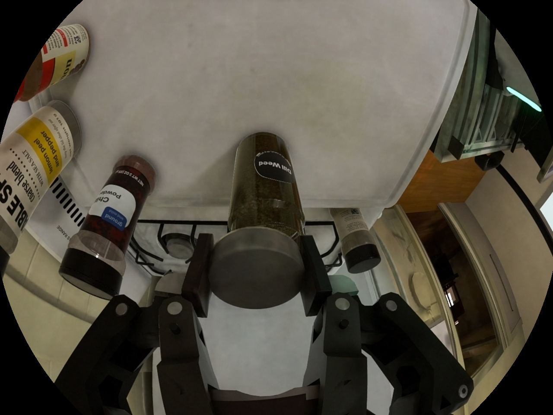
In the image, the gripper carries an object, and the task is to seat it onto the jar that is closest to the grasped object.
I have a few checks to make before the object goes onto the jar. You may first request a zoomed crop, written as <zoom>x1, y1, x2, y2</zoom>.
<zoom>170, 150, 360, 340</zoom>
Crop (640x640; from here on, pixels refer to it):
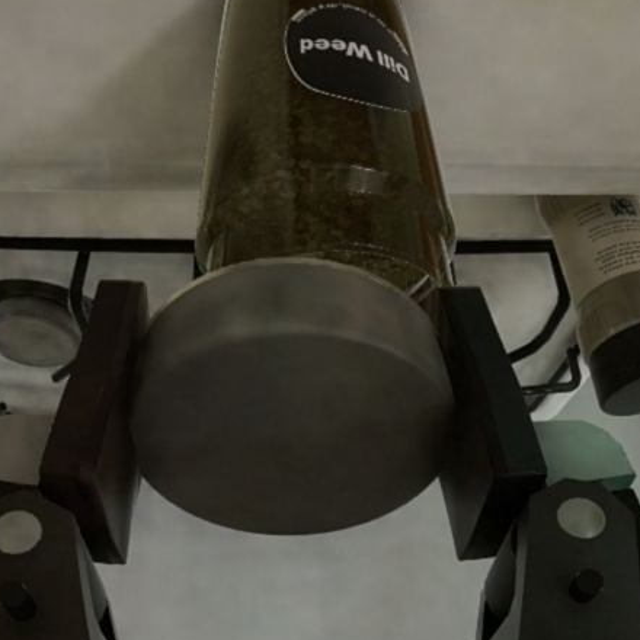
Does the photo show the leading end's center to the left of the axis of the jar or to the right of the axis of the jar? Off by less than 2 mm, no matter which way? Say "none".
Left
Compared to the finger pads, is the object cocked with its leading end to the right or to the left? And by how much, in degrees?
0°
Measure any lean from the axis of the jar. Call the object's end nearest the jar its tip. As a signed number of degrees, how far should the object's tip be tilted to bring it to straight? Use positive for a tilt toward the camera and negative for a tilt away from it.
+18°
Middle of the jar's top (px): (330, 321)
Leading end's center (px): (289, 381)
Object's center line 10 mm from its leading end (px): (291, 433)
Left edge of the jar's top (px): (204, 325)
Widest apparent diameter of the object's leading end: 307 px
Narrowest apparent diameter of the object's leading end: 216 px
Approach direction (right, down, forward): [-0.08, -0.74, 0.66]
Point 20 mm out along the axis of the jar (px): (339, 442)
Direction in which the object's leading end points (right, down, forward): [-0.10, -0.49, 0.86]
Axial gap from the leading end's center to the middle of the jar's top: 10.1 mm
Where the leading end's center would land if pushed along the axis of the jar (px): (288, 322)
